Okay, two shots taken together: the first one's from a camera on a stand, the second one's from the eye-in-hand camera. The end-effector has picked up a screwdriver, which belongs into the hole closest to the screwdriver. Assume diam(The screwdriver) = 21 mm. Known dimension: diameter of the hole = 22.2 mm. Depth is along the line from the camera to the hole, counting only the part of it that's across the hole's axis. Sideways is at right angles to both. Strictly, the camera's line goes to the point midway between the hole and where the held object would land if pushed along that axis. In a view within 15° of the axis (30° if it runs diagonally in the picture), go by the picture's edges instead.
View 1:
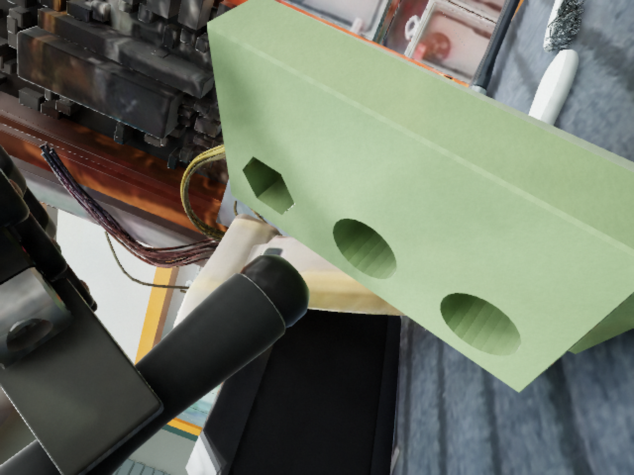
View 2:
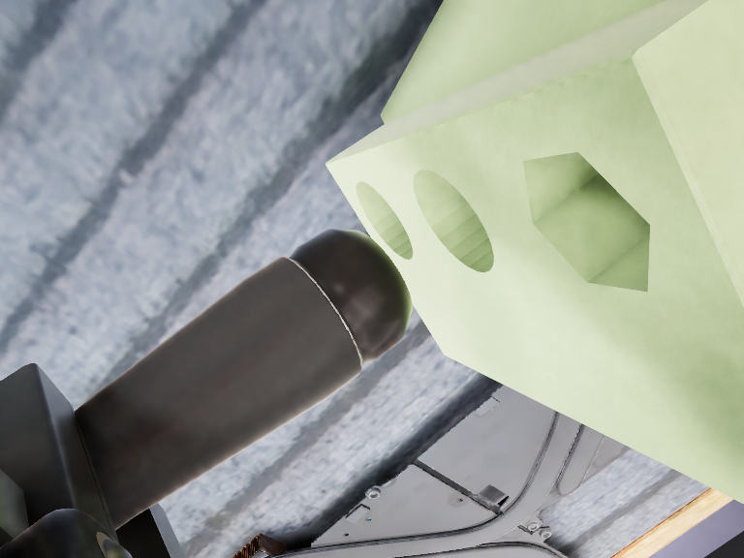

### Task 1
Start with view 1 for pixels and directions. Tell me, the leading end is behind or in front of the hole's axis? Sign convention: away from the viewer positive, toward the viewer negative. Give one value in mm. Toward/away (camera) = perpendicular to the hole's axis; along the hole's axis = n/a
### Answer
7
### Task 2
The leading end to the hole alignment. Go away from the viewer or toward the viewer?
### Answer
Toward
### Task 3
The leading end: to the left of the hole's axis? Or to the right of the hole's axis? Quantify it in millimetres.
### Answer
Left, 9 mm
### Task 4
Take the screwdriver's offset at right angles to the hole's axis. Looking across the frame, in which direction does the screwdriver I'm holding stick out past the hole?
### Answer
To the left.
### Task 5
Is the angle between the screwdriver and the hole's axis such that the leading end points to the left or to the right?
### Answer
Right
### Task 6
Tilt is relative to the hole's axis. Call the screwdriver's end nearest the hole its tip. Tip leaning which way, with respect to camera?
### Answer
Toward the camera.
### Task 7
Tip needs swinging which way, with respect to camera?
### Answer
Away from the camera.
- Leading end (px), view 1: (294, 273)
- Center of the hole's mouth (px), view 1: (363, 249)
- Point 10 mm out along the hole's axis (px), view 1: (342, 272)
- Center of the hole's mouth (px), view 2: (451, 222)
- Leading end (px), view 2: (386, 268)
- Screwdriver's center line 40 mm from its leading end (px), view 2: (159, 426)
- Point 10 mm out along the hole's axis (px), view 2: (408, 253)
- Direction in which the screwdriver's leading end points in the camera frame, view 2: [0.78, -0.54, 0.32]
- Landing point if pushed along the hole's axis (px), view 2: (472, 207)
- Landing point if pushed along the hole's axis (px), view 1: (332, 235)
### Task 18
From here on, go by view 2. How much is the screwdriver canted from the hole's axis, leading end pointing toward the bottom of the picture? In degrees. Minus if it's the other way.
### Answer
1
